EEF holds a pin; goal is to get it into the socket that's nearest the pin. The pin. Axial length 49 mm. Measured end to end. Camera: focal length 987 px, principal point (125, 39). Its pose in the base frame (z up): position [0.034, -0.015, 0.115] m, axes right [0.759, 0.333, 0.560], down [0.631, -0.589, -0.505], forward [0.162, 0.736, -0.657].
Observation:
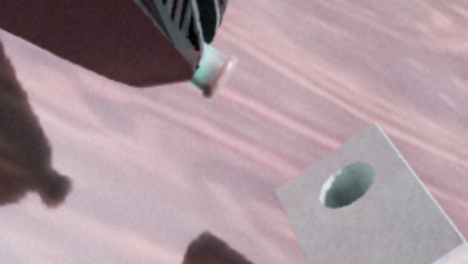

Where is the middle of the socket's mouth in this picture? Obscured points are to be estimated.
(347, 185)
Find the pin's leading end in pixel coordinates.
(224, 80)
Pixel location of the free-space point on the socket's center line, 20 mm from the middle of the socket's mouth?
(269, 82)
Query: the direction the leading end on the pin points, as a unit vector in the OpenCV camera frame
[0.83, 0.55, -0.01]
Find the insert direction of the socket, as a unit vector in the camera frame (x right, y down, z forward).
[0.59, 0.74, 0.32]
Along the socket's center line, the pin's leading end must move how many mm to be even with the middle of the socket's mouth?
23.1 mm
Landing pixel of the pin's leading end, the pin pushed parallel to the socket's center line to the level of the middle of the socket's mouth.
(314, 196)
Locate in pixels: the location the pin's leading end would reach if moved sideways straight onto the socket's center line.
(256, 65)
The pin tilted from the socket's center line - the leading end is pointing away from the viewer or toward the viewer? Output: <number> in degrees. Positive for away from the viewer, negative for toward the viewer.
-18
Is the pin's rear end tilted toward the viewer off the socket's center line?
no
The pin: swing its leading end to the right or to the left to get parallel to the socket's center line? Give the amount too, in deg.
19° left
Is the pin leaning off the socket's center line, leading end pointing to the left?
no
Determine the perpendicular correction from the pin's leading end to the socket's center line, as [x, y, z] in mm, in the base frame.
[1.3, 0.4, 5.2]
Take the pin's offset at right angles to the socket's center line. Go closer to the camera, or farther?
Closer.
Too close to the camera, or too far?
Too far.
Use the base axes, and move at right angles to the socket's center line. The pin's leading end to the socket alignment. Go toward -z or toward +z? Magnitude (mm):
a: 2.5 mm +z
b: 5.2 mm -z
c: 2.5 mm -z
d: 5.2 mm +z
d
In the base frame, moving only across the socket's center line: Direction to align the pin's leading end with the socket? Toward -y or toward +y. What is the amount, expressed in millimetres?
0.4 mm +y
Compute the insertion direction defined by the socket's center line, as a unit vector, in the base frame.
[0.97, 0.00, -0.25]
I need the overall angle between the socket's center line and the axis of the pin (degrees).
26
